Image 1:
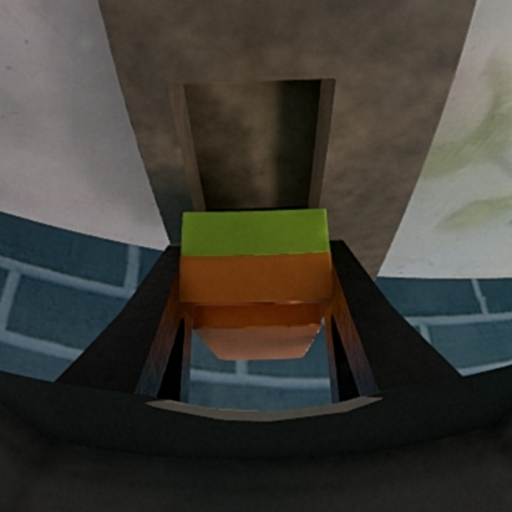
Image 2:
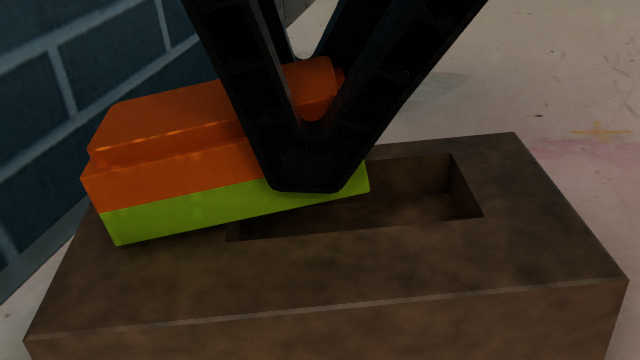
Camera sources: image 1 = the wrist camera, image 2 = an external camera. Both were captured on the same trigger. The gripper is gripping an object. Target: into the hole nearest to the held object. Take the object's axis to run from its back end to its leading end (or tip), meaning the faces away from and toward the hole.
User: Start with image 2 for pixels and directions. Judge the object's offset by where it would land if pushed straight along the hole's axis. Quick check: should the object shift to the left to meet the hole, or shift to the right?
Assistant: It should shift to the right.

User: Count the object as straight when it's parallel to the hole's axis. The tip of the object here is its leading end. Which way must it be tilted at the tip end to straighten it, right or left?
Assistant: left
